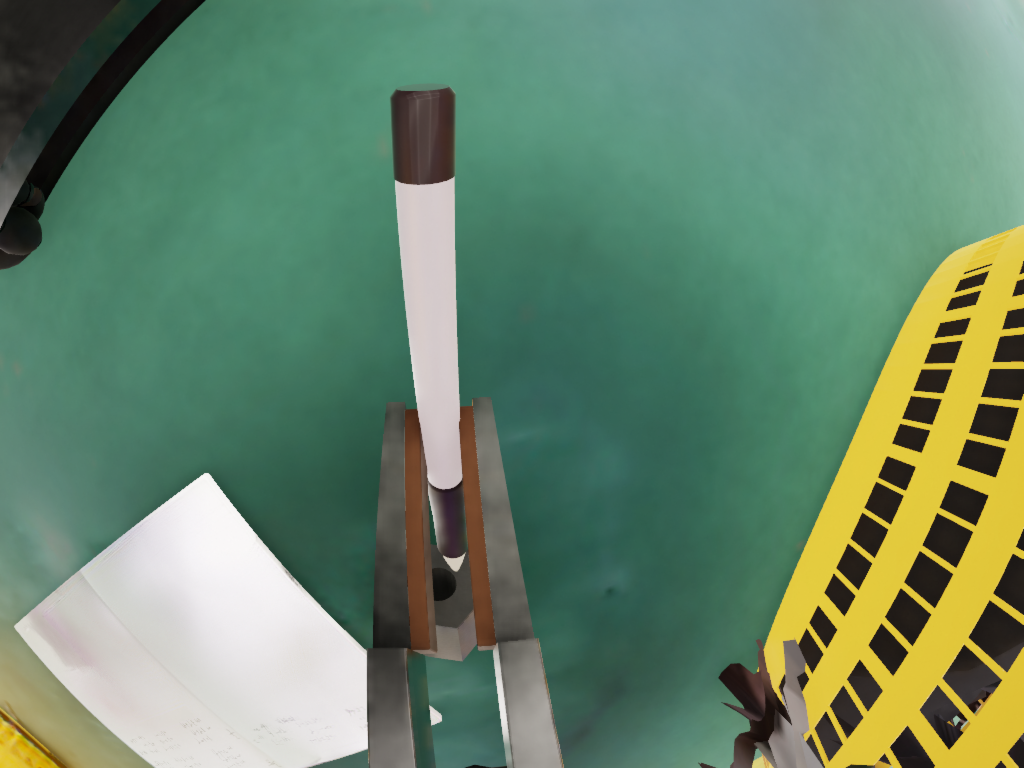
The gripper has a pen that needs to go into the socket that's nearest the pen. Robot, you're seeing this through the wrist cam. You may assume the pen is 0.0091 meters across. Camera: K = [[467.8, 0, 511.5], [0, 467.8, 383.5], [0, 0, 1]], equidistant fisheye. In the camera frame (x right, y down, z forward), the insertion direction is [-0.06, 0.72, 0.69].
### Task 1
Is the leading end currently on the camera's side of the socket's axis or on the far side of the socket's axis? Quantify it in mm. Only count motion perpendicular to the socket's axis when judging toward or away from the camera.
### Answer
3.0 mm to the far side

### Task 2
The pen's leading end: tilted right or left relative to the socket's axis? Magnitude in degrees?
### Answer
0.6° right
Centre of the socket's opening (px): x=438, y=584
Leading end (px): x=456, y=571
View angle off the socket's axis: 21.6°
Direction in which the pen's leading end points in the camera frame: [-0.05, 0.71, 0.70]
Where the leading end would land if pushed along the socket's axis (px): x=456, y=573
